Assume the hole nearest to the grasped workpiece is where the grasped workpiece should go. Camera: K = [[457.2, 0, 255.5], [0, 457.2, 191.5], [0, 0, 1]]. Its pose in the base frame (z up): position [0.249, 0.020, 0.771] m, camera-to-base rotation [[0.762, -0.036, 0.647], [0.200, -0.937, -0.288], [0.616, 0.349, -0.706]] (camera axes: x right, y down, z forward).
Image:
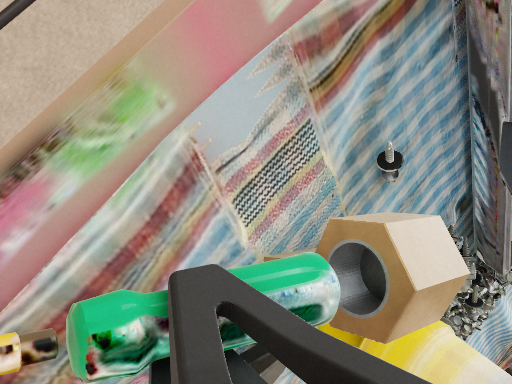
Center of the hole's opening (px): (355, 278)
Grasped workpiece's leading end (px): (324, 285)
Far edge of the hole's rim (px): (329, 284)
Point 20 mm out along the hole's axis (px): (320, 287)
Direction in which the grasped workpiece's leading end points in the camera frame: [0.81, -0.04, 0.58]
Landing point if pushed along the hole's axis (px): (370, 273)
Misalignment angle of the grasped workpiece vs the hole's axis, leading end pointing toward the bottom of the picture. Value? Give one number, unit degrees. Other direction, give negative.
1.2
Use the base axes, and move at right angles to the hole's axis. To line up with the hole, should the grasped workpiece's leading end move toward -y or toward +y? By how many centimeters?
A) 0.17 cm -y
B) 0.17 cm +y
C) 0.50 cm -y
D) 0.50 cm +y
C
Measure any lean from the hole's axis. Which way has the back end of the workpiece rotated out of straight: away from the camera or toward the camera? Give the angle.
Away from the camera, 4.9°
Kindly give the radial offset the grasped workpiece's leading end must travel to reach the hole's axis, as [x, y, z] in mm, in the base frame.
[0.0, -5.0, -5.7]
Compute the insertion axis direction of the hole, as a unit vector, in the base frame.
[1.00, 0.00, 0.00]
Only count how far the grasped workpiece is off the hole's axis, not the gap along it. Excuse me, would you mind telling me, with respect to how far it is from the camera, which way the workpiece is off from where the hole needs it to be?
Too near the camera
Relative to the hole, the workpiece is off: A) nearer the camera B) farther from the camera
A
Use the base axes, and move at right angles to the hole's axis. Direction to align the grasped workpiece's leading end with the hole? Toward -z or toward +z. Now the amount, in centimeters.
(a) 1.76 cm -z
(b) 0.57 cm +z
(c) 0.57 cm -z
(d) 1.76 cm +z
c
